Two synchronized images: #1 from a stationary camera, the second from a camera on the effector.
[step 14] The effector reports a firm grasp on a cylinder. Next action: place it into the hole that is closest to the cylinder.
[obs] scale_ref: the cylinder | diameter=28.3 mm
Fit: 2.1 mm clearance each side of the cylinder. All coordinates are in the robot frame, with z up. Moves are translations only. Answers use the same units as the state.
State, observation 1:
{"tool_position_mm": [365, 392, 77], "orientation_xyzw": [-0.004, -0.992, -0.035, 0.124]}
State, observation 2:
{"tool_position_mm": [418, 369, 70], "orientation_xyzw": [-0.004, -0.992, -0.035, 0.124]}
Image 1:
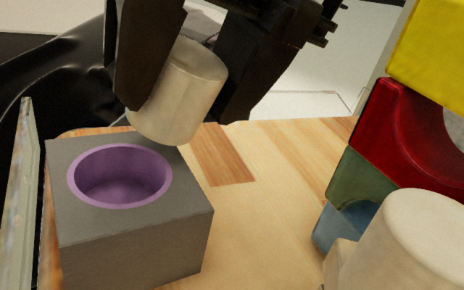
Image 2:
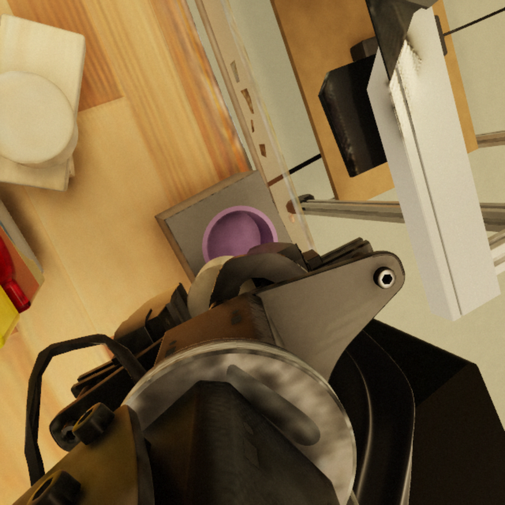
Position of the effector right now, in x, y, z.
[418, 369, 70]
